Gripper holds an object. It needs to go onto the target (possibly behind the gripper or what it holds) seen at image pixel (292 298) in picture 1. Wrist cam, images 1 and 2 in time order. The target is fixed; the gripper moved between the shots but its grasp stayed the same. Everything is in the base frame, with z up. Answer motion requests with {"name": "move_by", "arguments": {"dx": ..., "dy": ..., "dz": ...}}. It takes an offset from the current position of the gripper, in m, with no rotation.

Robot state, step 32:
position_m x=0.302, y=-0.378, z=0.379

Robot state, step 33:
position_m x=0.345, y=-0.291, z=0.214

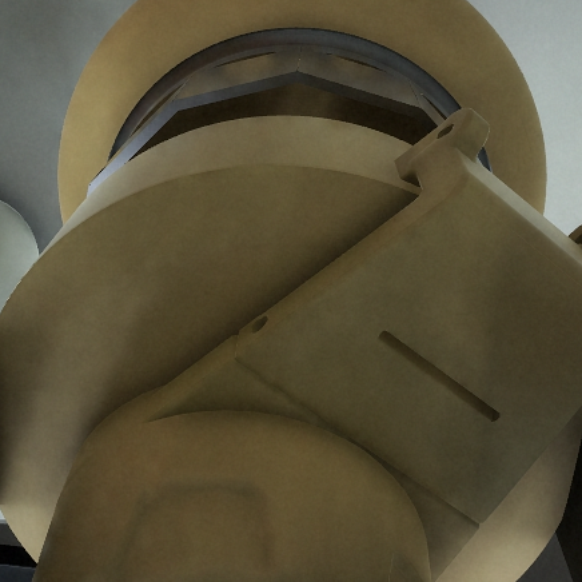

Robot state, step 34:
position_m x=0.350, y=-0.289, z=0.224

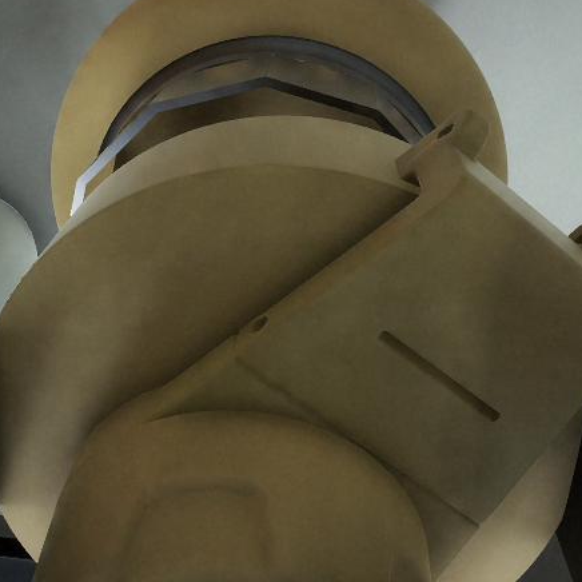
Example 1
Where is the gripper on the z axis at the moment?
0.224

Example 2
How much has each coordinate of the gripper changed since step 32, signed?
x=0.048, y=0.089, z=-0.155

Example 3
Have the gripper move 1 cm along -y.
{"name": "move_by", "arguments": {"dx": 0.000, "dy": -0.010, "dz": 0.000}}
